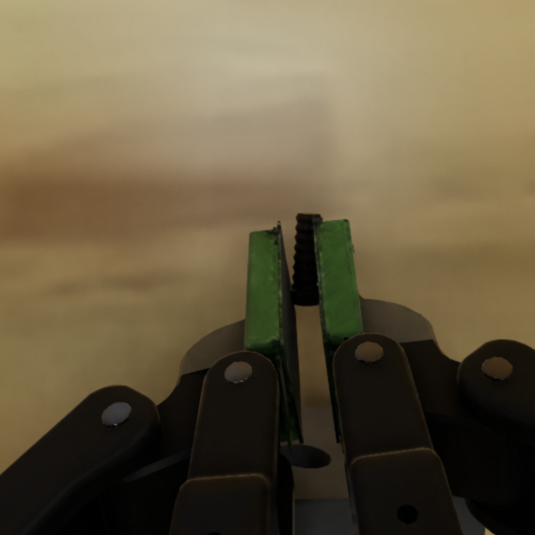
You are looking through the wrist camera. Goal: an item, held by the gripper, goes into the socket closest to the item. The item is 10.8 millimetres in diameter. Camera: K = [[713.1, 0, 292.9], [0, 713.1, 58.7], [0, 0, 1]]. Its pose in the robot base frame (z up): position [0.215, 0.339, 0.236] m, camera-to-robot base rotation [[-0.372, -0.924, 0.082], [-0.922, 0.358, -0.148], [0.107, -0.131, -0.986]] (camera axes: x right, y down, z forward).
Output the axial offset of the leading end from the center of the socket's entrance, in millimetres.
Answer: 34 mm

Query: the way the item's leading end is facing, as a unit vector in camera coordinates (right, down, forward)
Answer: [-0.06, 0.99, -0.14]

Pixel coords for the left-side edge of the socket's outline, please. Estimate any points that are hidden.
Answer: (274, 451)

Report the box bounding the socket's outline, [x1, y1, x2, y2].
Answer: [275, 444, 331, 468]

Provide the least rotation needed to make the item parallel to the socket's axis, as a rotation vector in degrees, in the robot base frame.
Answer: [0, 0, -3]

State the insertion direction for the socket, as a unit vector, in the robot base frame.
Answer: [-0.88, 0.48, 0.00]

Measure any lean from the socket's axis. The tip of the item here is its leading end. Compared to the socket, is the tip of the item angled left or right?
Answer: Right.

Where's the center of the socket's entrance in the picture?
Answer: (303, 455)

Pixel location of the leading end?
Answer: (304, 304)

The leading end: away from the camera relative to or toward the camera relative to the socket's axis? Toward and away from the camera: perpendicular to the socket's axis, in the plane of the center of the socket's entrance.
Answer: toward

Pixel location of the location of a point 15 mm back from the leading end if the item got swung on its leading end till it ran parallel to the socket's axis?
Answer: (311, 234)

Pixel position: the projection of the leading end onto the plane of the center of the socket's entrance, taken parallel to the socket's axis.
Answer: (286, 468)

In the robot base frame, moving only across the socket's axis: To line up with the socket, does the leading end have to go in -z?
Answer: yes

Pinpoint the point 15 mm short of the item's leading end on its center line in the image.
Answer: (307, 234)

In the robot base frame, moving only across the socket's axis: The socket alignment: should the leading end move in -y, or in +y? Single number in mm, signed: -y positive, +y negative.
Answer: 4

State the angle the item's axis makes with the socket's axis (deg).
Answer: 3 degrees
